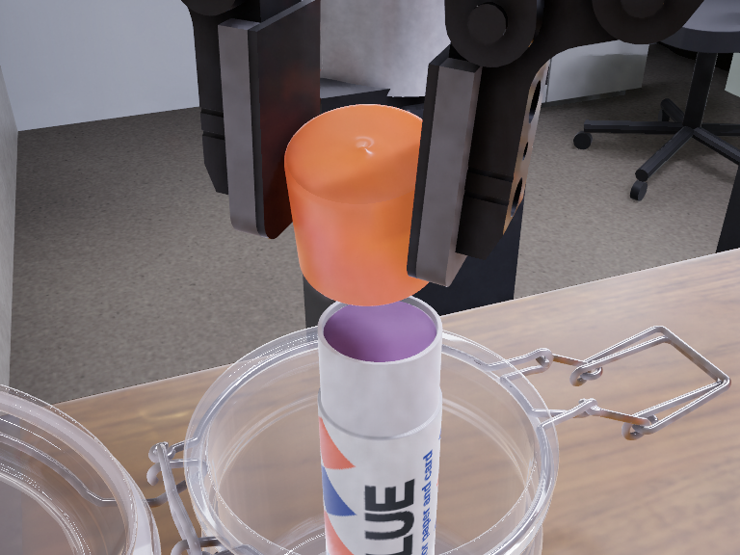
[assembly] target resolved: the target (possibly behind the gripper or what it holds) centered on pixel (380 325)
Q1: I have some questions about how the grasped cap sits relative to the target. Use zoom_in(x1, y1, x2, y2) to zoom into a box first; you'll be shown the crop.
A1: zoom_in(80, 60, 510, 490)
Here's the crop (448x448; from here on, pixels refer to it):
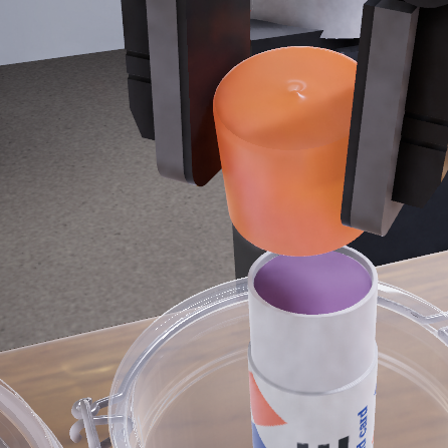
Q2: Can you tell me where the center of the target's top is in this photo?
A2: (312, 276)
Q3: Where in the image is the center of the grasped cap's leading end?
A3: (302, 199)
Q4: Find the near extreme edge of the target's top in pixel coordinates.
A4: (313, 317)
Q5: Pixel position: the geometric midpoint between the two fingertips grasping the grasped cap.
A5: (291, 147)
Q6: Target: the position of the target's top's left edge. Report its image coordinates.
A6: (247, 276)
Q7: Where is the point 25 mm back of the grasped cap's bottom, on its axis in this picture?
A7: (295, 92)
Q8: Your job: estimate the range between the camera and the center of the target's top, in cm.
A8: 16.1 cm
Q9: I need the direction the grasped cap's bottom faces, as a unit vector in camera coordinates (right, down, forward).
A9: [0.05, 0.66, 0.75]
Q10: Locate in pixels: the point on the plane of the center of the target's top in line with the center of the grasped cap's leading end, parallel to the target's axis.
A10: (303, 273)
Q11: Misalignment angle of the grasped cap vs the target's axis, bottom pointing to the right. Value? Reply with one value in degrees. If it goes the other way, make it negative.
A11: 2
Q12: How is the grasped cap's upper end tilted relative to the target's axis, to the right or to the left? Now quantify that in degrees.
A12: Left, 2°
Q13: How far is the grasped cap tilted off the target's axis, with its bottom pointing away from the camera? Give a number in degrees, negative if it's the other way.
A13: 15
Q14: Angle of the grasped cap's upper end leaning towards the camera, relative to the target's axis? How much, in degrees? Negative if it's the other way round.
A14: 15
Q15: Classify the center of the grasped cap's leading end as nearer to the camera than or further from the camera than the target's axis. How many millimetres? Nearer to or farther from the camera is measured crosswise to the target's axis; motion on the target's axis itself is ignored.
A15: Further, 1.0 mm
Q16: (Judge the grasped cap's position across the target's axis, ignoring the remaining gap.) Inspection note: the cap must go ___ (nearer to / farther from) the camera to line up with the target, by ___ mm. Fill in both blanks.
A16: Nearer to, 1.0 mm
